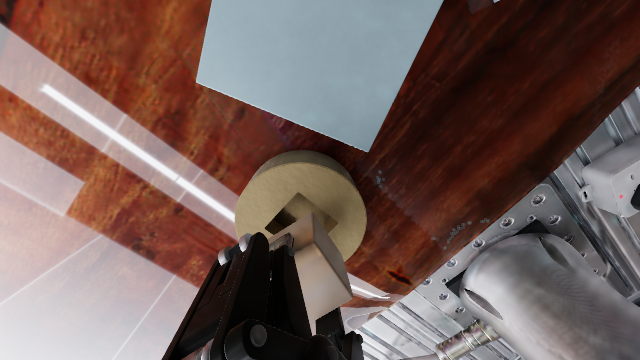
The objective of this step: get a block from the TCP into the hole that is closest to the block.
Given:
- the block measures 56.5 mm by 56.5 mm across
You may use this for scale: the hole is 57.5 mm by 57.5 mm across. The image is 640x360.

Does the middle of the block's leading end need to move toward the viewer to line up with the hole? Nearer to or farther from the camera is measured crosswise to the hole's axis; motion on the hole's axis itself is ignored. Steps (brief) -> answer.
Leading end at (303, 248), hole at (301, 225)
Gap along the axis ≈ 26.4 mm
Pushed straight in, it lands at (304, 232)
Its miss has a component of 6.9 px away from the viewer
Scale that way ≈ 0.78 px/mm
Offset = 6.9 / 0.78 = 8.8 mm
So: Yes

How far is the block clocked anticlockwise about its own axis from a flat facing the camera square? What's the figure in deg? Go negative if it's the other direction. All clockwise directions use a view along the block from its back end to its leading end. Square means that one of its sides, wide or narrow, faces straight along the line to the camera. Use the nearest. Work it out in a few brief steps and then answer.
Across its leading end, its midline runs from (279, 262) to (328, 233)
Square to the camera, that would run from (274, 248) to (332, 248)
So it's rolled about 34° anticlockwise
So: 34

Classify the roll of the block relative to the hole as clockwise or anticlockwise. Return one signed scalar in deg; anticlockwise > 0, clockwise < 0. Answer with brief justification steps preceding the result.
Across its leading end, its midline runs from (279, 262) to (328, 233)
Matched to the hole, that would run from (285, 268) to (322, 227)
So it's rolled about 17° clockwise
So: -17

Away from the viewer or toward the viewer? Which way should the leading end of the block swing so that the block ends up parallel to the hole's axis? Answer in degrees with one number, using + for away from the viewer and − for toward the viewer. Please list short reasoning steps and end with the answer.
Leading end at (303, 248)
50 mm back along its center line: (302, 282)
If it were straight, that would be at (302, 290)
The difference has a component of 7.5 px toward the viewer
At about 0.99 px/mm, that's 7.5 / 0.99 = 7.6 mm
Its back end leans asin(7.6 / 50) = 9° that way, so its leading end points away from the viewer
So: -9

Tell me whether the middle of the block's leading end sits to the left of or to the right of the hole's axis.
Right

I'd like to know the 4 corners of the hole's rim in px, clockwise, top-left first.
(298, 191), (339, 222), (304, 256), (263, 228)

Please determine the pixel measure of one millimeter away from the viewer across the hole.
0.8

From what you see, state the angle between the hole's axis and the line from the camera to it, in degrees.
33°

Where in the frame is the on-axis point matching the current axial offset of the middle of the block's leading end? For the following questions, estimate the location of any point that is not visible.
(300, 240)
